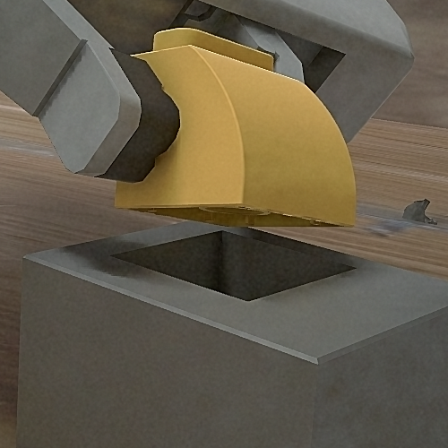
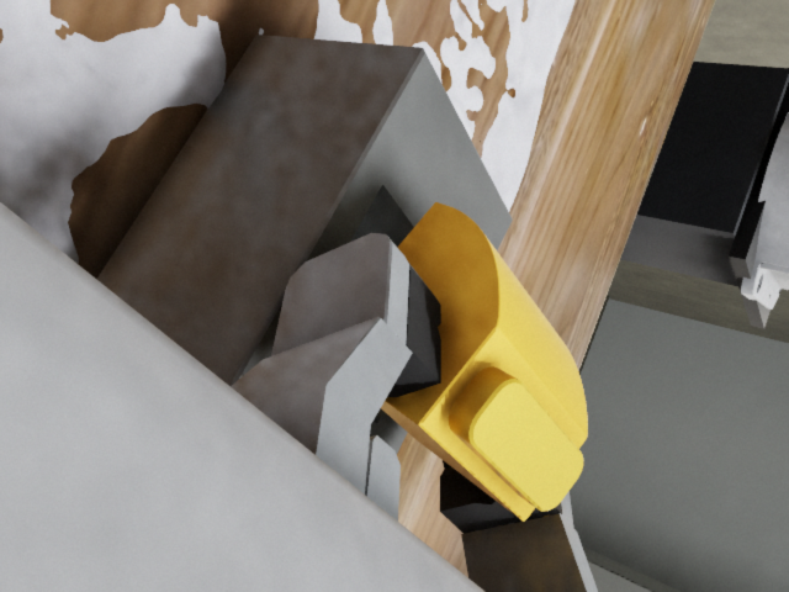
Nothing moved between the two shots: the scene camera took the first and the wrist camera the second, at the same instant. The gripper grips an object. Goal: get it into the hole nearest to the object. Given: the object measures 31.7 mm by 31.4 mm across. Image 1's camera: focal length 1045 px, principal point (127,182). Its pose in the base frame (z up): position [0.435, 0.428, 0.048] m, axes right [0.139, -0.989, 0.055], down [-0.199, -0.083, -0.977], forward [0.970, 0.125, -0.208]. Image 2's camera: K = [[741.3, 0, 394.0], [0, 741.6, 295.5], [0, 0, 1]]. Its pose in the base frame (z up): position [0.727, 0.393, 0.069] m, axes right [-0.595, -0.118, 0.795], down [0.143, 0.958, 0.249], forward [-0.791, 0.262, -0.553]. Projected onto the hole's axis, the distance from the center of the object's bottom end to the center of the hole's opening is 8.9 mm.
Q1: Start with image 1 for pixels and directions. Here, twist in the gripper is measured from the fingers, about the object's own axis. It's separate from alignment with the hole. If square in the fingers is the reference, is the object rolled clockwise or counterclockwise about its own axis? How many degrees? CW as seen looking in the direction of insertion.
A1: 1° counterclockwise
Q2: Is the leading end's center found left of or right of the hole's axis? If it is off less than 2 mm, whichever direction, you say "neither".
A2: neither
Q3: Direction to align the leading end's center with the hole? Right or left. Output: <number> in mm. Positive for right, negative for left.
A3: 0.6
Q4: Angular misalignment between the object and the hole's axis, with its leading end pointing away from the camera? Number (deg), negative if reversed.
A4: -19
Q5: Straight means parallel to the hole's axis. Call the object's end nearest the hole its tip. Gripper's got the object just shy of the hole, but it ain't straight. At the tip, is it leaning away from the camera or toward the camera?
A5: Toward
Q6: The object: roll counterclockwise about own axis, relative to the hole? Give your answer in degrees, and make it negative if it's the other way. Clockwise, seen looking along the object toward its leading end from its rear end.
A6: -4
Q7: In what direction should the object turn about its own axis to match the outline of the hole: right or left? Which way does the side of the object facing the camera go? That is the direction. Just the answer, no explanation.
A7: right
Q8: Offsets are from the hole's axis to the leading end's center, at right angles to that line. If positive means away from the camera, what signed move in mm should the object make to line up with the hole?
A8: +1.6 mm
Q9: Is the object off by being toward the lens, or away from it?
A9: Toward the lens, 1.6 mm.
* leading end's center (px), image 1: (233,217)
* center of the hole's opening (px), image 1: (233,261)
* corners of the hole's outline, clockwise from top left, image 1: (108,255), (222,230), (357,268), (247,301)
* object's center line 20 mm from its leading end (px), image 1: (241,110)
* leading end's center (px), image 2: (425,326)
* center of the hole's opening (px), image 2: (379,312)
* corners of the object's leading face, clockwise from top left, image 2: (435,200), (518,310), (416,440), (311,347)
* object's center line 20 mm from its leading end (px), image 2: (502,369)
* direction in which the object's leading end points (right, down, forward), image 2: [-0.56, -0.29, 0.77]
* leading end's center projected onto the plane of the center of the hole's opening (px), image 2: (385,313)
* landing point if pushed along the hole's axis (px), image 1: (230,263)
